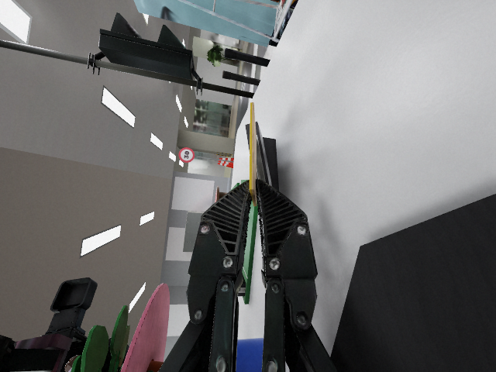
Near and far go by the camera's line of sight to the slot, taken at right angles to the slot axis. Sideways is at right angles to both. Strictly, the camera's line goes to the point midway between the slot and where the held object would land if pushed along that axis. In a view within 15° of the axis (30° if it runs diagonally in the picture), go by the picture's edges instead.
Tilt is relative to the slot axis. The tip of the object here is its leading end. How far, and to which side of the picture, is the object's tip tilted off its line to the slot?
9° to the left
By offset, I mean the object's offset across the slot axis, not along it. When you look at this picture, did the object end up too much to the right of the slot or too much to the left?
left
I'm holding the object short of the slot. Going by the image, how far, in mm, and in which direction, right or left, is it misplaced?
4 mm, left
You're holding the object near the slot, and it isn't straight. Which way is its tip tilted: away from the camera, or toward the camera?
away
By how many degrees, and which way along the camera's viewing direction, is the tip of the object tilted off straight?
5° away from the camera
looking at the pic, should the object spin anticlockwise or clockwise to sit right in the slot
anticlockwise
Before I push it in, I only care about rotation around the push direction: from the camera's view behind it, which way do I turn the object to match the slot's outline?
Counterclockwise
